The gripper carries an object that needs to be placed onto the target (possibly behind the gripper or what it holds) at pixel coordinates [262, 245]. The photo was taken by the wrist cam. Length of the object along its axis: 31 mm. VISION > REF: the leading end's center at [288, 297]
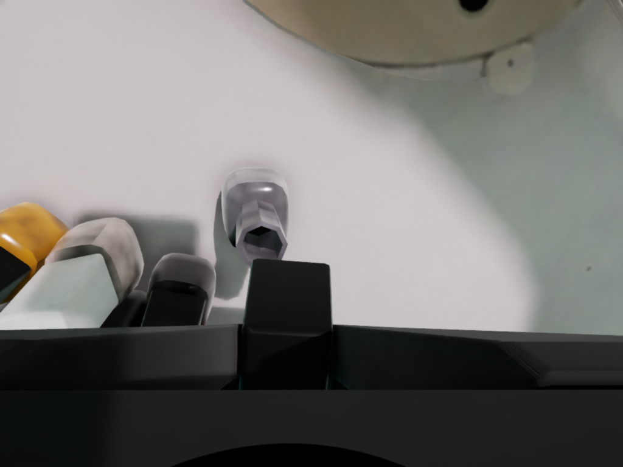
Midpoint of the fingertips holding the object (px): [285, 353]
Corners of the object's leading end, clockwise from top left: [251, 258], [331, 263], [323, 334], [247, 329]
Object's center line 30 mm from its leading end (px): [285, 366]
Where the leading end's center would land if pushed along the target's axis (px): [280, 265]
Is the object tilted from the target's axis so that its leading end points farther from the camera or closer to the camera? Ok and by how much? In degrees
Farther, 3 degrees
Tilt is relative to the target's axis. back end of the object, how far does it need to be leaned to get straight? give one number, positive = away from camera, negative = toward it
+3°
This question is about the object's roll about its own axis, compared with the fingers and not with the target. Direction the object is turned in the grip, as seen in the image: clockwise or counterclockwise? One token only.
clockwise
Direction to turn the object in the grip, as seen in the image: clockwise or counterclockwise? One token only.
counterclockwise
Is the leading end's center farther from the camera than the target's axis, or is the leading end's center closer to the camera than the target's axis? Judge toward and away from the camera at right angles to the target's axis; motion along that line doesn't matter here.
Farther
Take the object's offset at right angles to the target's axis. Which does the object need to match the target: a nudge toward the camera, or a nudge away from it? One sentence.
It needs a nudge toward the camera.
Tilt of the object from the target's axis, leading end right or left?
Right
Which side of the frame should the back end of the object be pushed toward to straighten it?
Right
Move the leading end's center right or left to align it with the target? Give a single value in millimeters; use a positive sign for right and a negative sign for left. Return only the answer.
-4
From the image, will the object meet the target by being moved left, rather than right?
Yes
